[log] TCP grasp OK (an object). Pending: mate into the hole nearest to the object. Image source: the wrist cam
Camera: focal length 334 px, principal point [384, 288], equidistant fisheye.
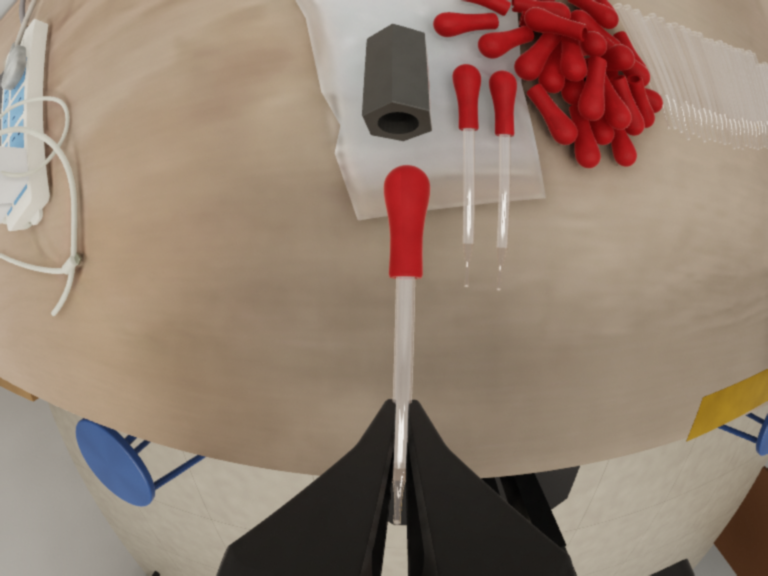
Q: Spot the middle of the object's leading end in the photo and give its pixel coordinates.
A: [407, 167]
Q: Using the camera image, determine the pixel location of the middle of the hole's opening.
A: [398, 123]
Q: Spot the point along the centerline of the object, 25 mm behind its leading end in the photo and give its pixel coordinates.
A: [406, 238]
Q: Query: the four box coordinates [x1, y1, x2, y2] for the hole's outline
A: [377, 112, 419, 134]
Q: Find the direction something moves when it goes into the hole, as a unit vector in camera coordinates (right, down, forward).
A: [0.02, -1.00, 0.09]
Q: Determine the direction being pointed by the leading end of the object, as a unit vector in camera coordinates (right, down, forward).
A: [0.03, -1.00, 0.09]
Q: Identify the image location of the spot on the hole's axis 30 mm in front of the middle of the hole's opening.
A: [397, 193]
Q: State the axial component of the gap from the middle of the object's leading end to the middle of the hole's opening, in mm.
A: 24
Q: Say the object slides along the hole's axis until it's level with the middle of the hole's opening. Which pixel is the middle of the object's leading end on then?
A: [406, 109]
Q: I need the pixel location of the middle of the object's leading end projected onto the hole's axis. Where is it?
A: [398, 178]
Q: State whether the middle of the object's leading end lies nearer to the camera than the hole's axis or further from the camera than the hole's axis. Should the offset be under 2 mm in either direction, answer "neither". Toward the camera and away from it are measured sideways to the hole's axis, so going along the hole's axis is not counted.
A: Nearer
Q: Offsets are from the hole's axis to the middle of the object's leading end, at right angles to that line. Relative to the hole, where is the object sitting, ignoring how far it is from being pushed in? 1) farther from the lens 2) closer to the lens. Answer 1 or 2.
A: 2
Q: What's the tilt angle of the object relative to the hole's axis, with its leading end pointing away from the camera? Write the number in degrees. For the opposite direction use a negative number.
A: 0
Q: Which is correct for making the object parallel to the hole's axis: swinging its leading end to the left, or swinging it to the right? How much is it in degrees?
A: 1° left
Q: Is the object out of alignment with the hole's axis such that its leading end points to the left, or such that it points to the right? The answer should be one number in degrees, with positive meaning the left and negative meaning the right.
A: -1
